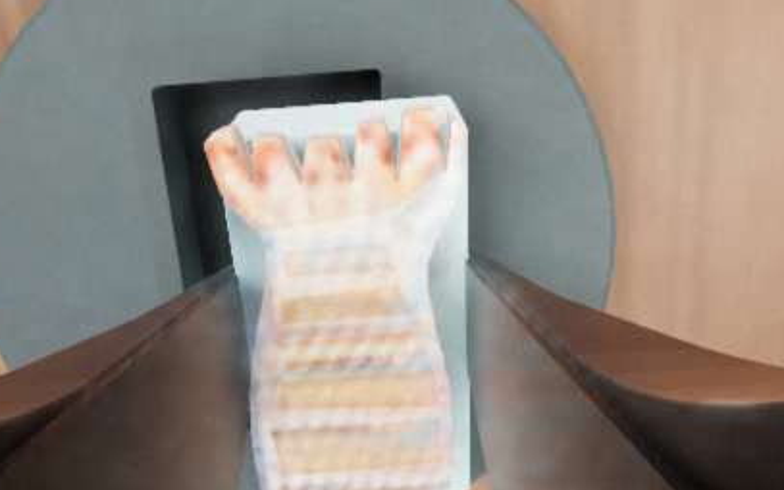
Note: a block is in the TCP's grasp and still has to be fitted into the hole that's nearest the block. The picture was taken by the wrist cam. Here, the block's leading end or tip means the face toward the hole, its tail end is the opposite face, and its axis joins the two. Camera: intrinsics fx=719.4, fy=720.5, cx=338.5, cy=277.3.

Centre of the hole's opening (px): [285, 267]
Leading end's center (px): [357, 280]
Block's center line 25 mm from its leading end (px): [355, 347]
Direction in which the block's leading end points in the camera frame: [0.04, -0.42, 0.91]
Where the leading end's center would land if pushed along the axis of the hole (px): [358, 270]

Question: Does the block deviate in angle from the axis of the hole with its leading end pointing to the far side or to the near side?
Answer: Near side

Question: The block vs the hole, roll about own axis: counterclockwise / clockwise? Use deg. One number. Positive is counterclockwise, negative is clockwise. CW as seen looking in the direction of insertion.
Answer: 0.1

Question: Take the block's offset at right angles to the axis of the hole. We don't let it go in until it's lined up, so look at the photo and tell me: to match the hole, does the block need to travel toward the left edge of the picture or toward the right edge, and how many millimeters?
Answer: Toward the left edge, 14.2 mm

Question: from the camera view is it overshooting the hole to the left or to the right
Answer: to the right
